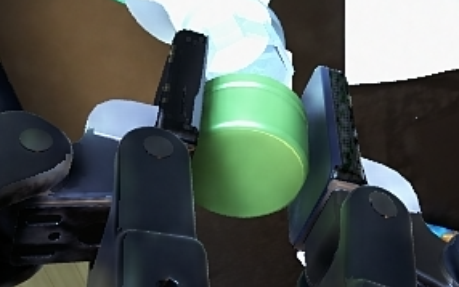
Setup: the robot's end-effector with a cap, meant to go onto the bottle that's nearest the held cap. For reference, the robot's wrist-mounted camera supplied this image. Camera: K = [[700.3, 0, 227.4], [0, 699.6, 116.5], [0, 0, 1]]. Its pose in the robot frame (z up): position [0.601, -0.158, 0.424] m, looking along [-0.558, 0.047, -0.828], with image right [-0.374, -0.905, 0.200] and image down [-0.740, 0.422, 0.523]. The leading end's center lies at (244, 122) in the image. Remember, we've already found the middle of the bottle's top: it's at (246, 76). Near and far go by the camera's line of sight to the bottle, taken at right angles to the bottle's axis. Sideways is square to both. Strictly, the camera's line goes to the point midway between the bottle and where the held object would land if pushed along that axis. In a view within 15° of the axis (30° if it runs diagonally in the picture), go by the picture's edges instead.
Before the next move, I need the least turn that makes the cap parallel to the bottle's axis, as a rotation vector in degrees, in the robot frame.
[17, 2, 0]
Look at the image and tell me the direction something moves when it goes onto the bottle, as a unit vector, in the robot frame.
[0.00, 0.00, -1.00]
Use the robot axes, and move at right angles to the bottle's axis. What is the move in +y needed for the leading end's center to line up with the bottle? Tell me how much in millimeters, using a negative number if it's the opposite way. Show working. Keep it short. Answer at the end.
Move right ≈ 4.7 mm, along [-0.03, -1.00, 0.00]
Move away from the camera ≈ -3.6 mm, along [-1.00, 0.03, 0.00]
y: 4.7 × -1.0 + -3.6 × 0.03 = -4.8 mm
Answer: -4.8
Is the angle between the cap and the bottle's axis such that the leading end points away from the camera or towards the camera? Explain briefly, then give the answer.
Leading end at (244, 122)
10 mm back along its center line: (242, 154)
If it were straight, that would be at (254, 148)
The difference has a component of 1.7 px away from the camera
At about 3.87 px/mm, that's 1.7 / 3.87 = 0.4 mm
Its back end leans asin(0.4 / 10) = 2° that way, so its leading end points towards the camera
Answer: Towards
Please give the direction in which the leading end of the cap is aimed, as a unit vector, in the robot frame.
[0.04, -0.29, -0.96]
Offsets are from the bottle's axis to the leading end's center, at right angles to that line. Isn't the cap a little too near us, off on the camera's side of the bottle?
No
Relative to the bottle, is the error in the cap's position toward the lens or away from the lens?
Away from the lens
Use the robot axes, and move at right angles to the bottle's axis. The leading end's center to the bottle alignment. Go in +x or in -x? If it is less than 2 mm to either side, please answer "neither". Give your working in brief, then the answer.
Move right ≈ 4.7 mm, along [-0.03, -1.00, 0.00]
Move away from the camera ≈ -3.6 mm, along [-1.00, 0.03, 0.00]
x: 4.7 × -0.03 + -3.6 × -1.0 = 3.5 mm
Answer: +x
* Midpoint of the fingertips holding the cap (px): (248, 85)
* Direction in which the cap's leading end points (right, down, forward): [0.06, -0.65, 0.76]
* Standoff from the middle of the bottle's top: 11.2 mm
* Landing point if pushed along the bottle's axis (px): (233, 97)
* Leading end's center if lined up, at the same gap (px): (258, 101)
